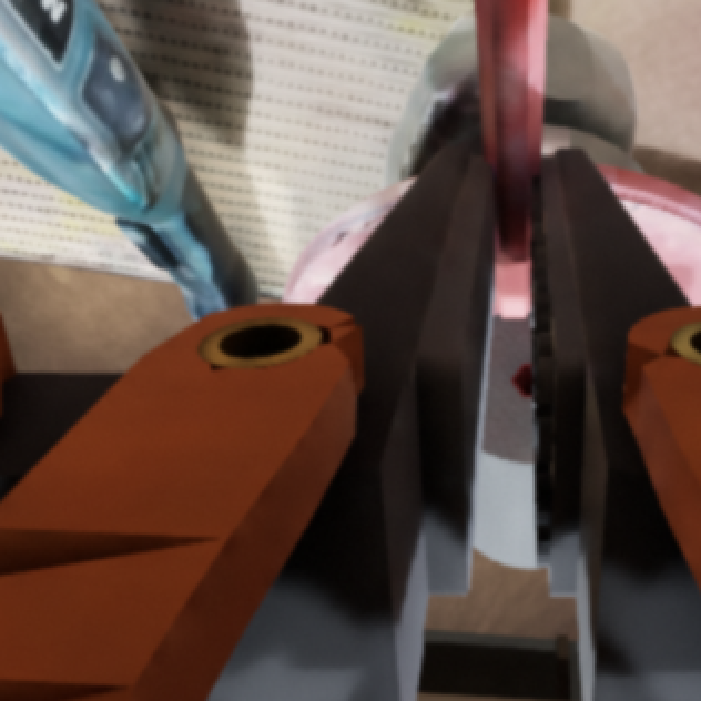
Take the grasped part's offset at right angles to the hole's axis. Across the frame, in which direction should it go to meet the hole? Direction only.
right
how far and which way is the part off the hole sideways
4.2 mm left
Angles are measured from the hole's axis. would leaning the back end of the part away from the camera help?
yes
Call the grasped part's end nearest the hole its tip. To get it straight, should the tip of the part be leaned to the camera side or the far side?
Lean it 9° to the camera side.
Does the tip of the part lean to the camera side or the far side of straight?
It leans to the far side, by 9°.
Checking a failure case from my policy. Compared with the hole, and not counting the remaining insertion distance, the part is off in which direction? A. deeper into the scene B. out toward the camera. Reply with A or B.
B
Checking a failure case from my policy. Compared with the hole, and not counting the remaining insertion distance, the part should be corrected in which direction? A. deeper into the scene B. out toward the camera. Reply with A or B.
A
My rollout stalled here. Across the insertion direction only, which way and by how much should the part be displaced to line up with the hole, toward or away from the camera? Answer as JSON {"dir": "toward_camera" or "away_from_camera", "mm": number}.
{"dir": "away_from_camera", "mm": 7.3}
